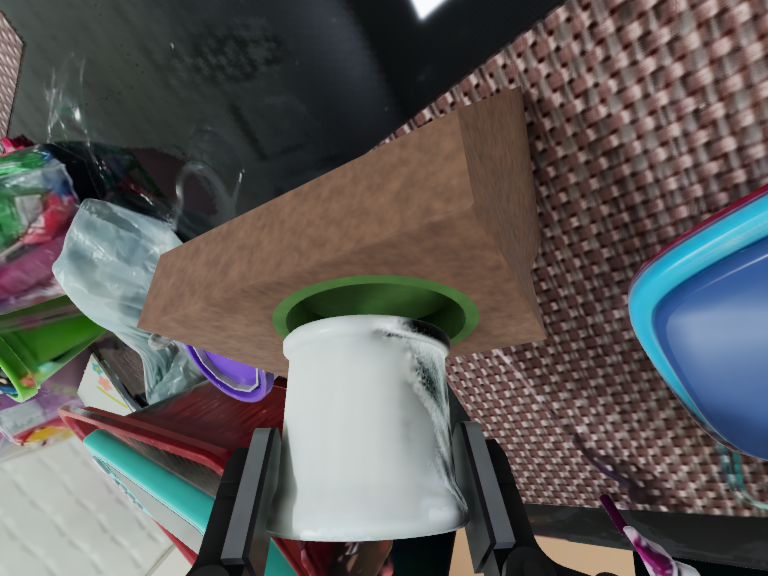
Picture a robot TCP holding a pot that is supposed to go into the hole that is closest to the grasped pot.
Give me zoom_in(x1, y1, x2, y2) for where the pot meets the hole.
zoom_in(100, 160, 510, 570)
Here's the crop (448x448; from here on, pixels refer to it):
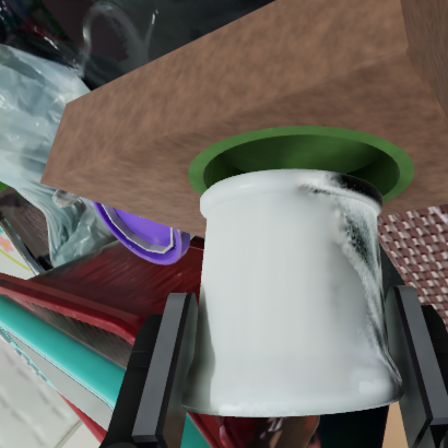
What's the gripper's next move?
Tilt the pot's rear end 4° toward the camera, pivoting on its leading end. Shift the pot 3 mm right and 9 mm toward the camera. Then slide it straight in.
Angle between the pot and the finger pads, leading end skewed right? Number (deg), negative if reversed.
1
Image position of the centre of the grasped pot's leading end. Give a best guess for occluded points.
(292, 200)
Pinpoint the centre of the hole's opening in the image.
(301, 183)
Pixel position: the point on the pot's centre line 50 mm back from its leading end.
(292, 355)
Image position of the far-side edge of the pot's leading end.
(293, 222)
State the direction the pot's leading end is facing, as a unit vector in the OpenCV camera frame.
[-0.02, -0.90, 0.43]
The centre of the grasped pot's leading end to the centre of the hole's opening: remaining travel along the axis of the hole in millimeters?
3 mm
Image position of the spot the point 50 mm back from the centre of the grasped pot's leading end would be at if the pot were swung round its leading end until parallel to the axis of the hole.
(292, 355)
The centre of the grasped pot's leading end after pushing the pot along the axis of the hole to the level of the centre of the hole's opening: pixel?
(292, 193)
